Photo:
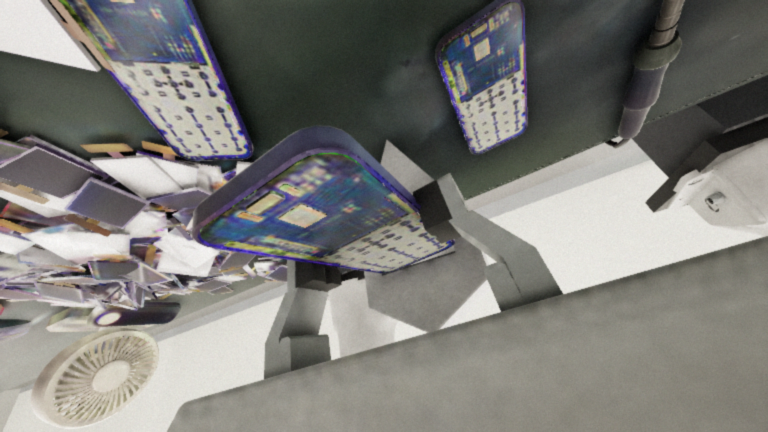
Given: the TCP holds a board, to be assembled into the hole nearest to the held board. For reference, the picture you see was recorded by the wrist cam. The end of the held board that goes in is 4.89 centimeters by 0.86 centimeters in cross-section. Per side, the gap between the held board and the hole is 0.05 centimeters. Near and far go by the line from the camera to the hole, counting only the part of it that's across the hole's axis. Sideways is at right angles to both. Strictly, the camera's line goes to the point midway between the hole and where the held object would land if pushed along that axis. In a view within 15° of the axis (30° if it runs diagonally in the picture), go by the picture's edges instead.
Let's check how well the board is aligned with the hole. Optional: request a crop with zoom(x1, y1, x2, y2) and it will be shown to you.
zoom(180, 20, 530, 370)
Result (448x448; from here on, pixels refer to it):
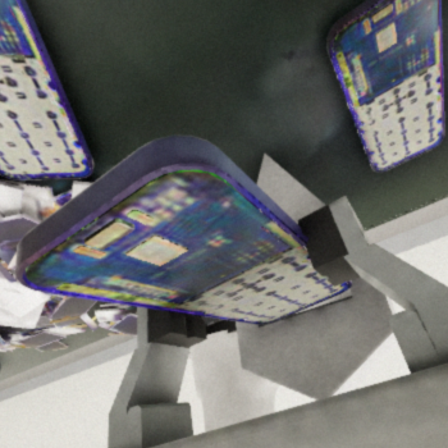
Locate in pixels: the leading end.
(306, 300)
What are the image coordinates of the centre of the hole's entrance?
(300, 304)
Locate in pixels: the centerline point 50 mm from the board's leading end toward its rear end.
(256, 279)
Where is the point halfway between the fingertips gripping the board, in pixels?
(240, 257)
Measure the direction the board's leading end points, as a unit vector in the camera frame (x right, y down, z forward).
[0.46, 0.28, 0.84]
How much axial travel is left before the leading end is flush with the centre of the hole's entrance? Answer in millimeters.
1.8 mm
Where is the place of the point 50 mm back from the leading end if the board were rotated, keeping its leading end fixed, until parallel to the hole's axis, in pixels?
(254, 269)
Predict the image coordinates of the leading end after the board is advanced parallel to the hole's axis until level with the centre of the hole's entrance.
(307, 301)
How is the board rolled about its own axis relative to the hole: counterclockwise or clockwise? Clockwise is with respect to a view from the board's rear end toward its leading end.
counterclockwise
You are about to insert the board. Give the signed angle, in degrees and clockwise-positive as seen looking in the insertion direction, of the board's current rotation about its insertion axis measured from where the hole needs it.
-5°
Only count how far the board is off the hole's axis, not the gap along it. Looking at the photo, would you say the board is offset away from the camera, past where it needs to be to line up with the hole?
No
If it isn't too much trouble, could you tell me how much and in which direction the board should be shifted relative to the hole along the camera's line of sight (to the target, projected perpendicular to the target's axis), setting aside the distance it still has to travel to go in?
2.5 mm away from the camera
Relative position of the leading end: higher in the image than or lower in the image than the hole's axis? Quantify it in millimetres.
higher, 3.0 mm
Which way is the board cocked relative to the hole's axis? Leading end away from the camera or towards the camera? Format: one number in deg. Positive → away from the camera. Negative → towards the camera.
+3
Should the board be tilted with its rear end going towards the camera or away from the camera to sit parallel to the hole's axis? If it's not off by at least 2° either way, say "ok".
away
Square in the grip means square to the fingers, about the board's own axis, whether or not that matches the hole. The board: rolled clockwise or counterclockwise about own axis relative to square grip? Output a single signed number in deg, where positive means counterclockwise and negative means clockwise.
+1
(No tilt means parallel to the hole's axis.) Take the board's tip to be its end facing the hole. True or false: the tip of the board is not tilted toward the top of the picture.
False
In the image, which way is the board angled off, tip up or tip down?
Tip up
